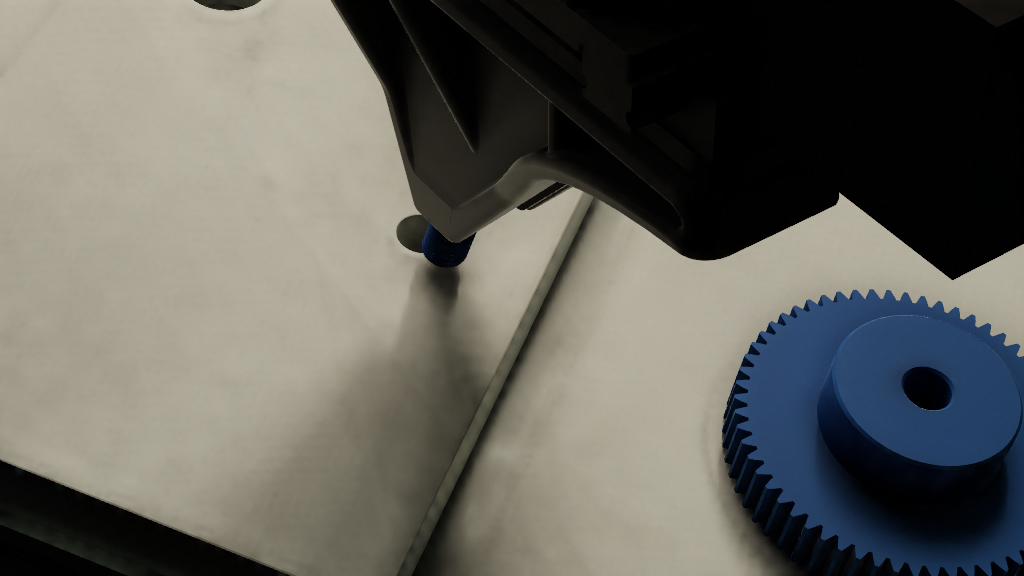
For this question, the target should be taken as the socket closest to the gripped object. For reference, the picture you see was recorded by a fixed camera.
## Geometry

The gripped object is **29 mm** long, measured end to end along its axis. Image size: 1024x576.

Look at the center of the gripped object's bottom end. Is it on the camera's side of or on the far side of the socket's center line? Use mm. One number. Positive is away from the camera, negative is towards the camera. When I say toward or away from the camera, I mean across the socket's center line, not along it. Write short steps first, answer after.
Bottom at (444, 249), socket at (421, 233)
Gap along the axis ≈ 3.2 mm
Pushed straight in, it lands at (442, 261)
Its miss has a component of 23.8 px towards the camera
Scale that way ≈ 4.21 px/mm
Offset = 23.8 / 4.21 = 5.7 mm
Answer: -5.7
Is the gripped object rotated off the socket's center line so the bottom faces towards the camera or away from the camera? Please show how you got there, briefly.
If it were straight, the gripped object would be seen about 42° from end-on
It's seen about 36° from end-on
Its rear end leans 42 - 36 = 6° towards the camera, so its bottom points away from the camera
Answer: away
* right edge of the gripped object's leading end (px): (466, 254)
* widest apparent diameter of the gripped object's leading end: 47 px
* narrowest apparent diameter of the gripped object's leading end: 38 px
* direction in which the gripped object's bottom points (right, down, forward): [-0.25, 0.53, 0.81]
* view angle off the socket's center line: 42°
